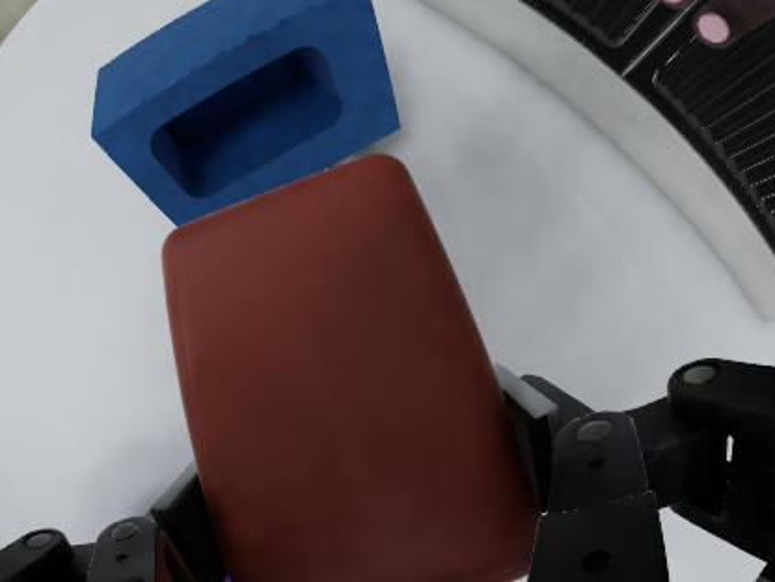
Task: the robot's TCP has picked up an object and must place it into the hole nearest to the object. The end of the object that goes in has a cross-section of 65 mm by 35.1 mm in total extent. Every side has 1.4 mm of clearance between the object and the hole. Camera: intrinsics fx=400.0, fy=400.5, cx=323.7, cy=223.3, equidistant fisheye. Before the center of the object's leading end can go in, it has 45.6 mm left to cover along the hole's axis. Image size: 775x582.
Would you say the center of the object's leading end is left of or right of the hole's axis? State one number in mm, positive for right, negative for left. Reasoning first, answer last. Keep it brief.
Leading end at [285, 212], hole at [250, 126]
Gap along the axis ≈ 45.6 mm
Pushed straight in, it lands at [241, 124]
Its miss has a component of 7.5 px left
Scale that way ≈ 2.86 px/mm
Offset = 7.5 / 2.86 = 2.6 mm
Final answer: -2.6
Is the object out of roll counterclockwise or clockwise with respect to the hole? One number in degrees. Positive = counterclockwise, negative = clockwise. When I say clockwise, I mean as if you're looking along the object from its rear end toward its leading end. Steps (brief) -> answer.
Across its leading end, its midline runs from [190, 247] to [388, 174]
Matched to the hole, that would run from [191, 248] to [387, 173]
So it's rolled about 1° clockwise
Final answer: -1
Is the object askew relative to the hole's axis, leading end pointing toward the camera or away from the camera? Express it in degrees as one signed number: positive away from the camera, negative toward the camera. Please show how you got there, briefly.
If it were straight, the object would be seen about 49° from end-on
It's seen about 59° from end-on
Its rear end leans 59 - 49 = 10° away from the camera, so its leading end points toward the camera
Final answer: -10
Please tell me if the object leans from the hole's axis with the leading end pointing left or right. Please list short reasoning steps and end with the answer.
Leading end at [285, 212]
50 mm back along its center line: [338, 399]
If it were straight, that would be at [373, 378]
The difference has a component of 43.4 px left
At about 4.69 px/mm, that's 43.4 / 4.69 = 9.3 mm
Its rear end leans asin(9.3 / 50) = 11° that way, so its leading end points right
Final answer: Right
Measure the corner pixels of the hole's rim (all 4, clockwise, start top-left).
[139, 140], [318, 37], [346, 118], [195, 205]
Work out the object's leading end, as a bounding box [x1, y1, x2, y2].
[164, 143, 391, 264]
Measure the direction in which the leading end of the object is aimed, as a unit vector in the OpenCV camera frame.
[-0.27, -0.84, 0.46]
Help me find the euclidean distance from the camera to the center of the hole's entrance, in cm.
14.3 cm
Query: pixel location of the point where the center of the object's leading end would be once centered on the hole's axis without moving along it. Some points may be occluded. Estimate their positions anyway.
[297, 212]
